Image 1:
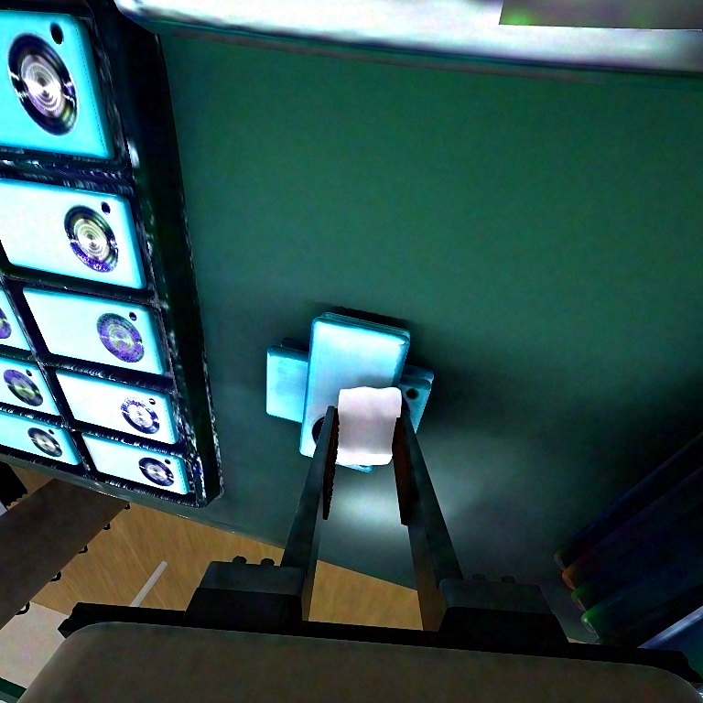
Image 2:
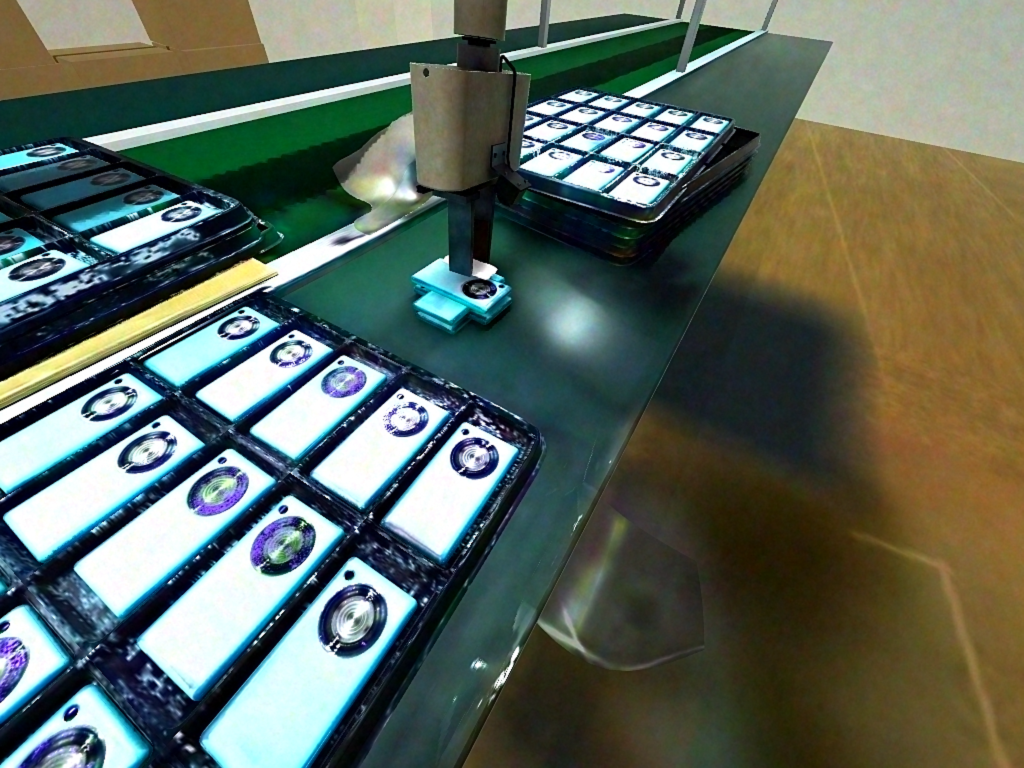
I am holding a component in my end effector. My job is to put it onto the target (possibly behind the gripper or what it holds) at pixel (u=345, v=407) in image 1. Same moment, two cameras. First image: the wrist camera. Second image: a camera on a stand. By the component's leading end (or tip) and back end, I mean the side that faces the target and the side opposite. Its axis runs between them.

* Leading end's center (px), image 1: (367, 426)
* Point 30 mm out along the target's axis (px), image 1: (333, 441)
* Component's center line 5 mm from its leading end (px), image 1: (367, 433)
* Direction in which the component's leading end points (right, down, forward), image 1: [0.04, -0.49, 0.87]
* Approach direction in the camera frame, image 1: [0.19, -0.41, 0.89]
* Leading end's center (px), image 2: (469, 266)
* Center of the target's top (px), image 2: (461, 281)
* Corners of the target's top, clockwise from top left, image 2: (410, 275), (440, 256), (511, 286), (484, 309)
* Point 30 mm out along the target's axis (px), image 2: (460, 257)
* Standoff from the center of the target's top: 11.0 mm
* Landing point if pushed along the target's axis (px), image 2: (470, 275)
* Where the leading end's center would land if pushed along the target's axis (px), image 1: (369, 415)
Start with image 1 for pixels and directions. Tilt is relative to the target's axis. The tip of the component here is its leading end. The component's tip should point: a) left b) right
b
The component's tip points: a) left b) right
a
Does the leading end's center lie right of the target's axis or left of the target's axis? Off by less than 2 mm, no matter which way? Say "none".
Right
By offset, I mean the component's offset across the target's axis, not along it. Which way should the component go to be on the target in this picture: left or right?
left
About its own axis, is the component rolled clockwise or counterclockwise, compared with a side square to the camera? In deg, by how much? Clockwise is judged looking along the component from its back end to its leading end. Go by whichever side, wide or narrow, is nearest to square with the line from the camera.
5.4 deg clockwise
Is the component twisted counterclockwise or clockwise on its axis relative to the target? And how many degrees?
5.6 deg counterclockwise
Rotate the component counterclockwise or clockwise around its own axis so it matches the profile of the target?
Clockwise
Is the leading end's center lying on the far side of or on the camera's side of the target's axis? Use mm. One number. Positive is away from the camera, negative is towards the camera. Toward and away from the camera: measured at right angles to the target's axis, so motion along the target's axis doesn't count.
0.5
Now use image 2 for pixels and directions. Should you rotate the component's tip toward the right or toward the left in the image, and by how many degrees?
Toward the right, 8.1°
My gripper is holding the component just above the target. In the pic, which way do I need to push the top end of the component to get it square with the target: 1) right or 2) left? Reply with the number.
2
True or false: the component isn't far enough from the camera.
False
